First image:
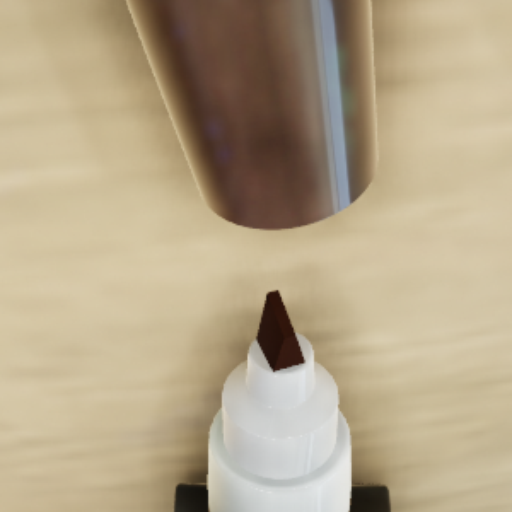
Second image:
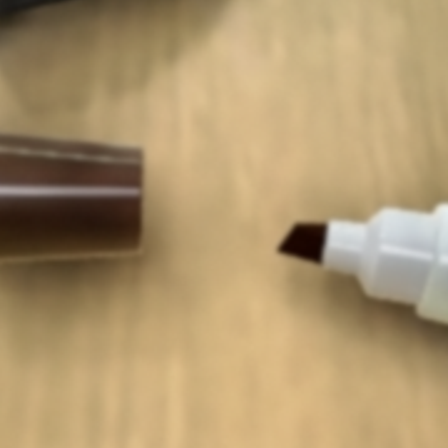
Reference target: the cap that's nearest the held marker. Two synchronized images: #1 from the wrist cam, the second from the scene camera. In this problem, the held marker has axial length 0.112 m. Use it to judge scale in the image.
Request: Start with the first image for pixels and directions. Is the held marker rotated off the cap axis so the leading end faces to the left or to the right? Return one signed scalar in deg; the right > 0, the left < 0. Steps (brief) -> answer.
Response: Leading end at (279, 303)
30 mm back along its center line: (277, 479)
If it were straight, that would be at (323, 473)
The difference has a component of 45.7 px to the left
At about 8.48 px/mm, that's 45.7 / 8.48 = 5.4 mm
Its tail end leans asin(5.4 / 30) = 10° that way, so its leading end points to the right
=> 10
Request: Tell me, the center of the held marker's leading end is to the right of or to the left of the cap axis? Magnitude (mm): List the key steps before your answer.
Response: Leading end at (279, 303), cap at (288, 168)
Gap along the axis ≈ 19.5 mm
Pushed straight in, it lands at (241, 151)
Its miss has a component of 41.2 px to the left
Scale that way ≈ 11.65 px/mm
Offset = 41.2 / 11.65 = 3.5 mm
=> 3.5 mm left
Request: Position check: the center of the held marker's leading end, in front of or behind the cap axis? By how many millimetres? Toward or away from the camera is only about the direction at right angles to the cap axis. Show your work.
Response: The first image: leading end at (279, 303), cap at (288, 168)
The second image: leading end at (278, 239), cap at (142, 200)
Let g be the gap along the axis, d the offset away from the first image's camera, and s the offset to the right in the first image
s ≈ -3.5 mm
In the first image it looks 12.9 mm out along the axis: 0.78 g - 0.62 d - 0.02 s = 12.9
In the second image it looks 19.5 mm out along the axis: 1.0 g = 19.5
Solving: g = 19.5 mm, d = 3.8 mm
=> 3.8 mm behind
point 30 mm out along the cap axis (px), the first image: (336, 390)
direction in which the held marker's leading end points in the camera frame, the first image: [0.04, -0.85, -0.53]
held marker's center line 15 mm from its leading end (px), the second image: (386, 256)
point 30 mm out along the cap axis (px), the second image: (355, 204)
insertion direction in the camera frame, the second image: [-1.00, -0.03, 0.09]
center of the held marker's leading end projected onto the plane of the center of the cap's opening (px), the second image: (141, 236)
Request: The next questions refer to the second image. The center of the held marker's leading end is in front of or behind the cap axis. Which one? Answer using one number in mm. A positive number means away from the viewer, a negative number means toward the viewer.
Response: 0.4
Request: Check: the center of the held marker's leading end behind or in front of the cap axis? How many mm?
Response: 0.4 mm behind
